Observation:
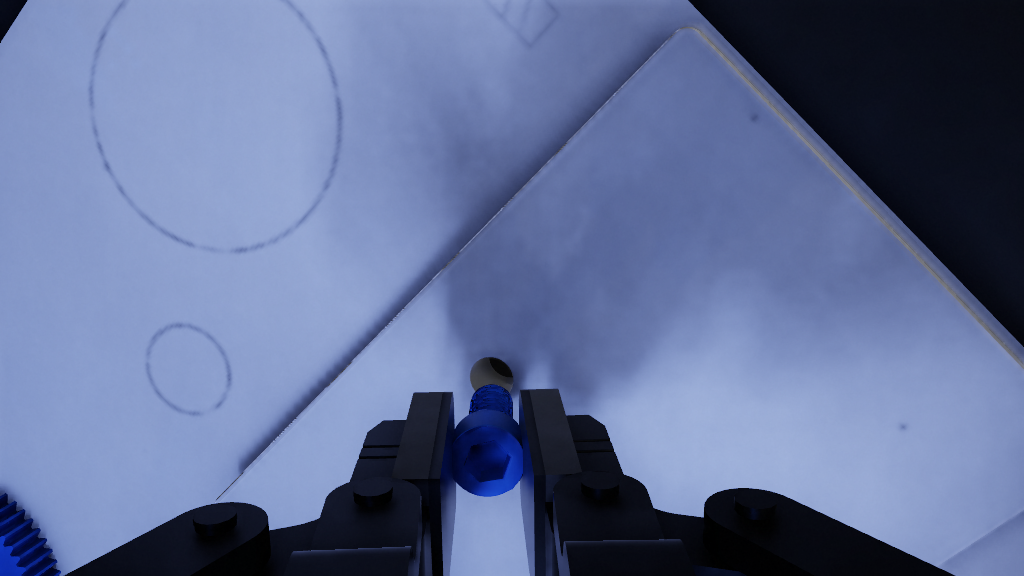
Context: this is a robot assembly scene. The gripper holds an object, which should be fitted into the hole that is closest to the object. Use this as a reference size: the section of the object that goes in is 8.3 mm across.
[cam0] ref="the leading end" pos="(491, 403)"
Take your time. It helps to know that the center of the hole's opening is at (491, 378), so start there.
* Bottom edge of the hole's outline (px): (491, 399)
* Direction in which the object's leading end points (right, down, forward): [0.01, -0.22, 0.97]
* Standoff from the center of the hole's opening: 6.1 mm
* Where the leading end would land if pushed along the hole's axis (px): (499, 392)
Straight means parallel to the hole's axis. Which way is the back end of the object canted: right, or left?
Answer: It's canted right.
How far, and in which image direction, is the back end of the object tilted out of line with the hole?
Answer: 14° to the right
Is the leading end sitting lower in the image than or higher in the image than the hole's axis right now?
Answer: Lower
